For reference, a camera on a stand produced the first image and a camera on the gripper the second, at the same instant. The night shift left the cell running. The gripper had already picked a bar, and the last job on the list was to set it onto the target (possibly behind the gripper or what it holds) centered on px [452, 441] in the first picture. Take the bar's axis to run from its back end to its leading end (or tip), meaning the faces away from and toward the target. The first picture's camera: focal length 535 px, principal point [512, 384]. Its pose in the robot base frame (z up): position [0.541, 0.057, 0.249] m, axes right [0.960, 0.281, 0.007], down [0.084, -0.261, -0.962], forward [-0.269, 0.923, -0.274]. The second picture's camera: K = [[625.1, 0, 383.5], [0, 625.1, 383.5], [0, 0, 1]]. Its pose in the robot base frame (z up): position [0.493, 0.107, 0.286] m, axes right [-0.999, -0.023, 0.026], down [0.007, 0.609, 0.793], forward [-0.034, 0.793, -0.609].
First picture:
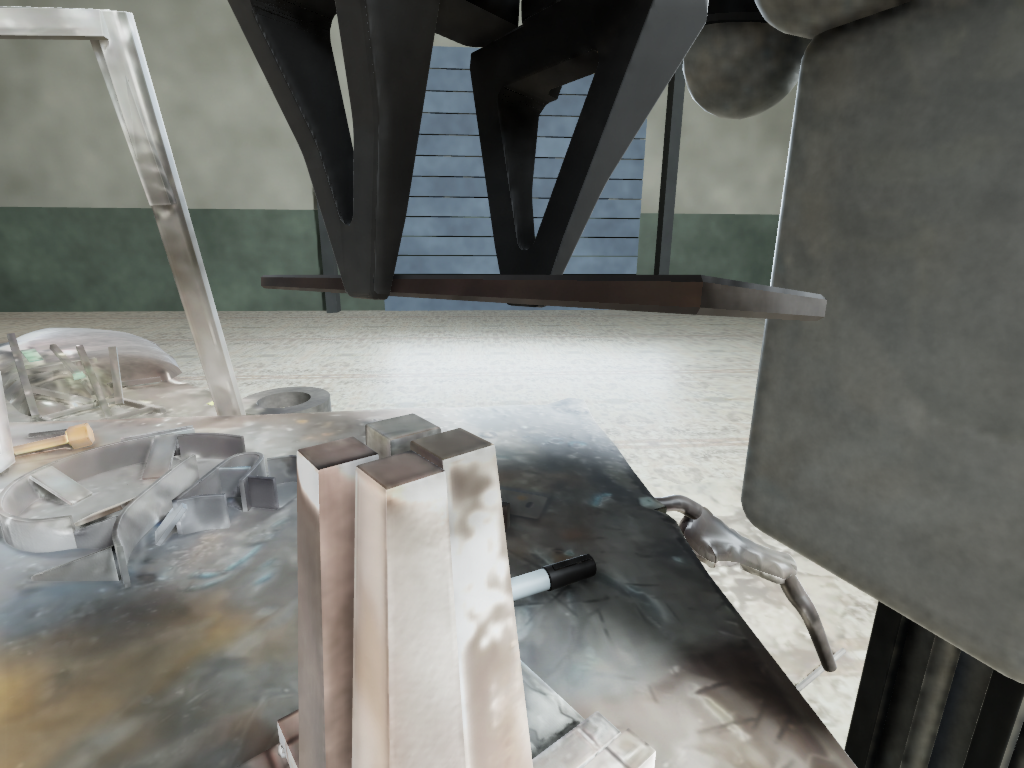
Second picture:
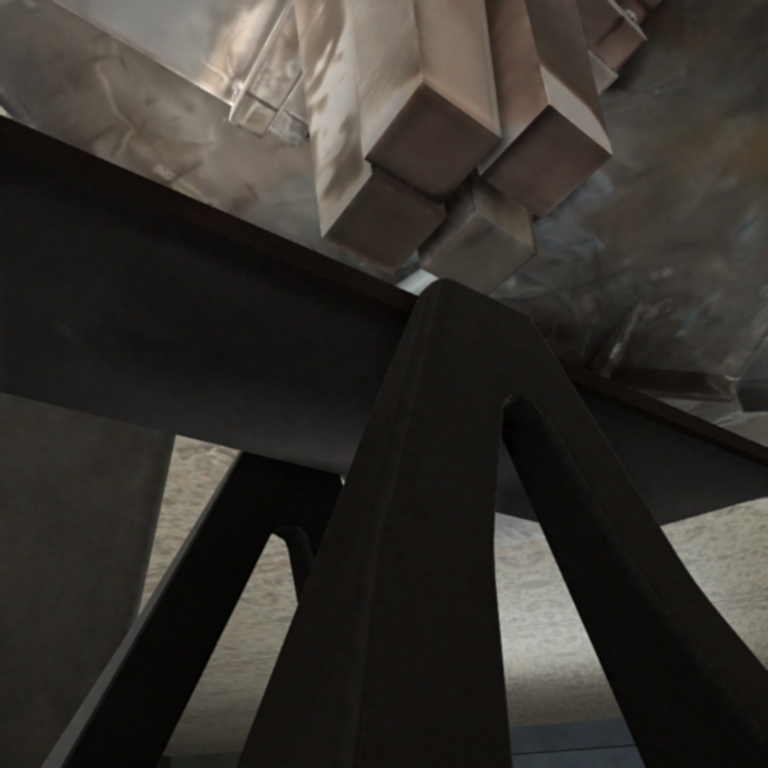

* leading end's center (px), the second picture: [376, 392]

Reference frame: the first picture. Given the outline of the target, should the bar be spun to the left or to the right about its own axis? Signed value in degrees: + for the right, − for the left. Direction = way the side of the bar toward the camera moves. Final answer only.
-1

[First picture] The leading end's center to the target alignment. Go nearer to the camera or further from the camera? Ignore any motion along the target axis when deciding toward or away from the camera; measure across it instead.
further
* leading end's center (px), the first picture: [453, 299]
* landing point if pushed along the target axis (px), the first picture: [456, 444]
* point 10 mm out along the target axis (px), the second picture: [384, 267]

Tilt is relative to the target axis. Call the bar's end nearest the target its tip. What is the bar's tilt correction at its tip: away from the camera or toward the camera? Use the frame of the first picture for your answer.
The tip needs 7° away from the camera.

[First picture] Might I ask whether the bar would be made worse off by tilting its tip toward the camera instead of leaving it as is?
Yes

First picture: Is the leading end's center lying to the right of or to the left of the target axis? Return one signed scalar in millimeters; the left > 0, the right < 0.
-1.1

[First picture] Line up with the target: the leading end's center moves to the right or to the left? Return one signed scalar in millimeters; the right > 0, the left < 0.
-1.1
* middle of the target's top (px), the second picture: [382, 229]
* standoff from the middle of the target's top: 37.8 mm
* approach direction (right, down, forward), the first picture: [-0.01, 0.96, 0.27]
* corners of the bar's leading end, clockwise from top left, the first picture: [260, 288], [382, 295], [838, 322], [695, 314]
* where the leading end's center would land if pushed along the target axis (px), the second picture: [372, 222]

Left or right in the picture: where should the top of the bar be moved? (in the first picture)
Left
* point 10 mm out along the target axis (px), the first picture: [451, 405]

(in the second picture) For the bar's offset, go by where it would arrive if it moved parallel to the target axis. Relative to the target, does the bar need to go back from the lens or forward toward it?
Back from the lens, 1.7 mm.
